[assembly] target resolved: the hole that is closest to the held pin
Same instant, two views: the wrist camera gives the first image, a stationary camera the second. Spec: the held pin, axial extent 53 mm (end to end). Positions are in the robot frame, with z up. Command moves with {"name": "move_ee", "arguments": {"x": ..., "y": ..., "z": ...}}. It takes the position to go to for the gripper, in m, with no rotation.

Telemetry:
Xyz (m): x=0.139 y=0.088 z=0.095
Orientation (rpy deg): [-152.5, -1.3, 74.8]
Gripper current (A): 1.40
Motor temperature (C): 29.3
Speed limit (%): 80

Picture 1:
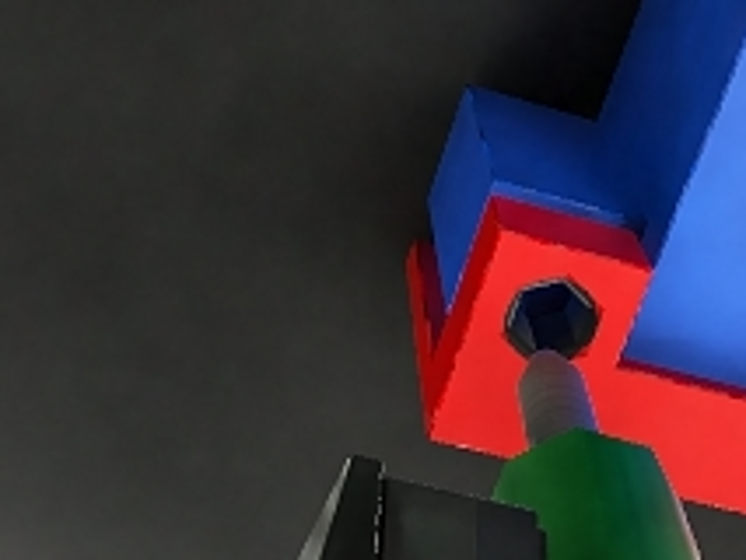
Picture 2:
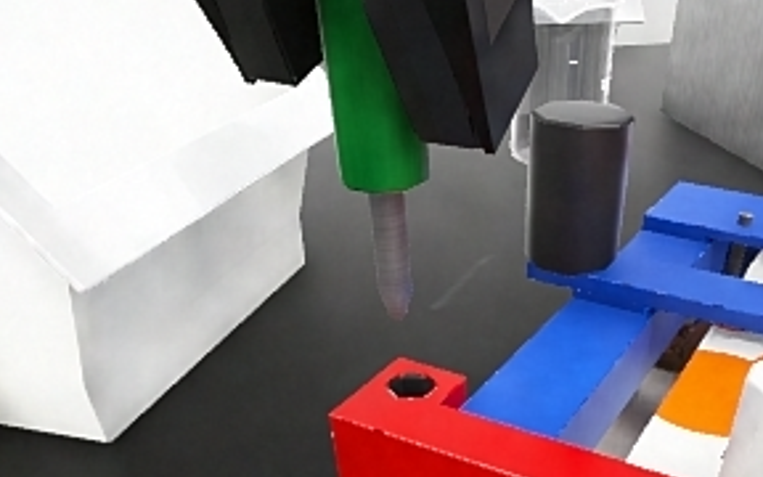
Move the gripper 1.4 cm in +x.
{"name": "move_ee", "arguments": {"x": 0.153, "y": 0.088, "z": 0.095}}
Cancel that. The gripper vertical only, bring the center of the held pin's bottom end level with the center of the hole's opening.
{"name": "move_ee", "arguments": {"x": 0.139, "y": 0.088, "z": 0.082}}
